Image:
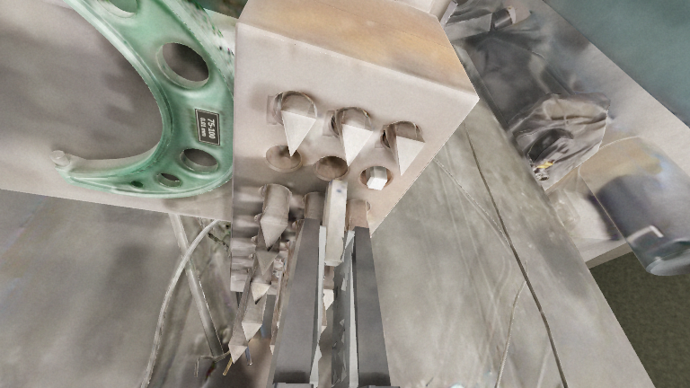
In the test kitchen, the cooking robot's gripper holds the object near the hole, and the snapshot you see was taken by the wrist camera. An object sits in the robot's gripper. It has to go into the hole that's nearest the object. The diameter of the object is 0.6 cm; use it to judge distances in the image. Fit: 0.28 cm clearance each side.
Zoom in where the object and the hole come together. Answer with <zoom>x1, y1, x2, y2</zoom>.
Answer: <zoom>250, 120, 410, 280</zoom>
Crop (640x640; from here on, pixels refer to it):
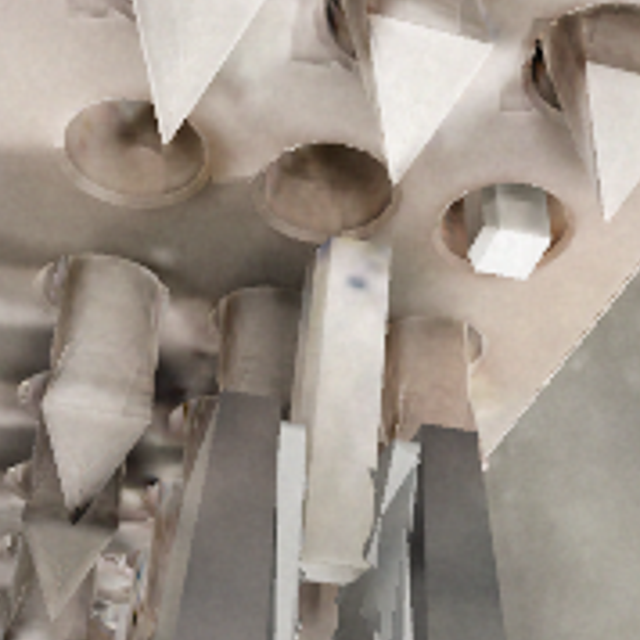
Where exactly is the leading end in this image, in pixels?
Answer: x=346, y=256
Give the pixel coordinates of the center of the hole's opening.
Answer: x=327, y=195
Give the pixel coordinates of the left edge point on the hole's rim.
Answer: x=258, y=193
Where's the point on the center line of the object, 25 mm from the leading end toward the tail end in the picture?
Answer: x=321, y=549
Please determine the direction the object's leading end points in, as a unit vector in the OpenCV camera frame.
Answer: [0.06, -0.89, 0.46]
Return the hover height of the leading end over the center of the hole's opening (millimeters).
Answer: 6.9 mm
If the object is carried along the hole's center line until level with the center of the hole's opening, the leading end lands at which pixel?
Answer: x=347, y=195
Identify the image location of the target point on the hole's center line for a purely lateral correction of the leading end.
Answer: x=325, y=255
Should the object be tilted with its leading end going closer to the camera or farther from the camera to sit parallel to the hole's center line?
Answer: Farther
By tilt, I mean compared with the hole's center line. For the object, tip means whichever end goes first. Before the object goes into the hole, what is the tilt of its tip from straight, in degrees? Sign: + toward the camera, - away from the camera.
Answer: +10°
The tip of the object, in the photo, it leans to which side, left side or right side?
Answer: right
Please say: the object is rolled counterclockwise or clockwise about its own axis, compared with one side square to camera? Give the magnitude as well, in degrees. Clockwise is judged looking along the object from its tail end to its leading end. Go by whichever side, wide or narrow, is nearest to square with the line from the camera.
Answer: Clockwise, 13°
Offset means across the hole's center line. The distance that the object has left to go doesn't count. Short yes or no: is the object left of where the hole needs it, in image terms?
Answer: No
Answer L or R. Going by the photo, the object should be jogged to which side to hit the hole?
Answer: L
